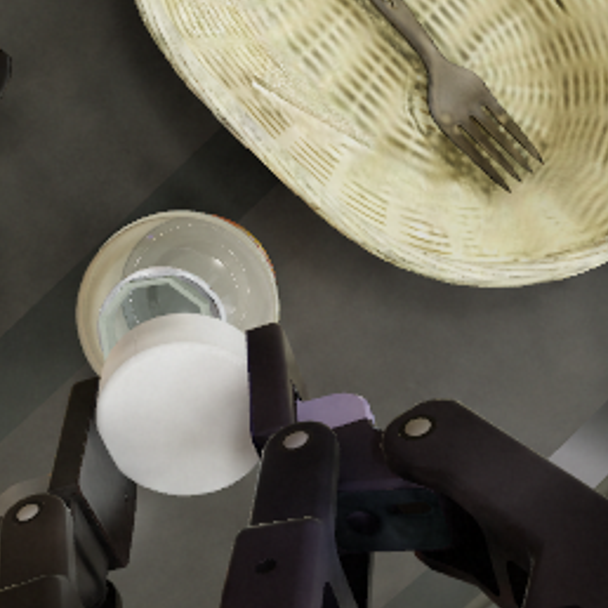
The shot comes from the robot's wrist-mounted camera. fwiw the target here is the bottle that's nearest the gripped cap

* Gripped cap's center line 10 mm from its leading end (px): (185, 414)
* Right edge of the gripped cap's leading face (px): (269, 386)

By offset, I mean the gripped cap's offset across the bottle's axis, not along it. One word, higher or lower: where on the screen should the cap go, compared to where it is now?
higher

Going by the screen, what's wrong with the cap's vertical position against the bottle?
It's low

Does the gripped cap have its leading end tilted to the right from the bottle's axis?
No

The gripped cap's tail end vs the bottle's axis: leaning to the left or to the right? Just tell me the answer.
Right

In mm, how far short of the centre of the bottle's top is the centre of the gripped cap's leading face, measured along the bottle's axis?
Can't tell exactly when looking along the axis: about 31 to 55 mm. A side view would help.
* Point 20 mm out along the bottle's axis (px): (142, 345)
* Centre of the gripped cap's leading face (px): (184, 389)
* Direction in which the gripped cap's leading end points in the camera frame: [-0.02, -0.25, 0.97]
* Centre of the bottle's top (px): (154, 334)

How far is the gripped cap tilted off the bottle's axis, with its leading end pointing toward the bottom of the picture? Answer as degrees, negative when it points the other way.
-17.5

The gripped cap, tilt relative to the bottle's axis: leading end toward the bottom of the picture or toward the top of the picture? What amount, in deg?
Up, 17.5 deg
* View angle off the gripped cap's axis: 28.1 deg
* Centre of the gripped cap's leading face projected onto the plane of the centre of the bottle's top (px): (201, 359)
